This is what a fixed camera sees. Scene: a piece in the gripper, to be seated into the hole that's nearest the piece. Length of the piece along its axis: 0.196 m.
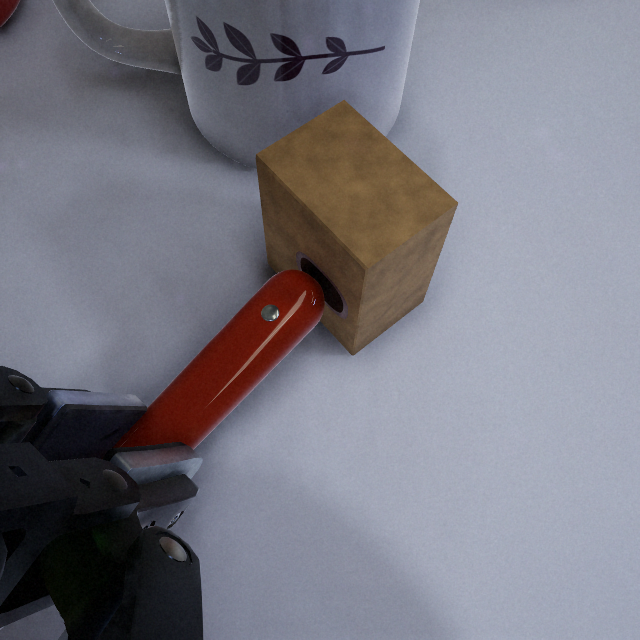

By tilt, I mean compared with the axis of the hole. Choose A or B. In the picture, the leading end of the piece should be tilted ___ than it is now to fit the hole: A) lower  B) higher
A

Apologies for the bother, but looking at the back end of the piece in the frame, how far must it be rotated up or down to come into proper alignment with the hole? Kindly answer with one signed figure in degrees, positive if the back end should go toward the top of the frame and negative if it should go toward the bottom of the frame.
+10°

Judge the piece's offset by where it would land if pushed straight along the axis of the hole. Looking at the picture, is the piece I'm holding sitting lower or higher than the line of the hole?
higher

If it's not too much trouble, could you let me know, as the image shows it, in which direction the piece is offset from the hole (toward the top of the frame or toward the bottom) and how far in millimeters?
Toward the top of the frame, 2.4 mm

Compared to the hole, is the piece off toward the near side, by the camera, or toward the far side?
Toward the near side, 2.1 mm.
